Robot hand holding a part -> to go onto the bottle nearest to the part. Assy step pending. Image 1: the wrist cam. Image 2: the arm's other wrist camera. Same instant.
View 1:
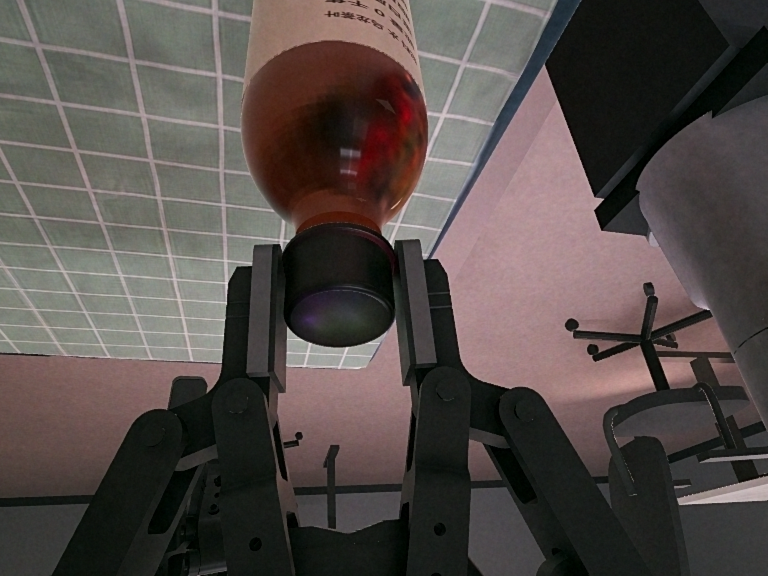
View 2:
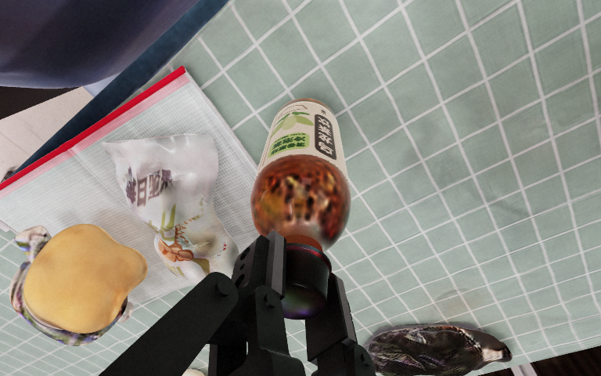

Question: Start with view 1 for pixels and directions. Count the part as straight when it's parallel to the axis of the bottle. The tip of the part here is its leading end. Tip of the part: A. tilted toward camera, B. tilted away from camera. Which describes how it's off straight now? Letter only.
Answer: B
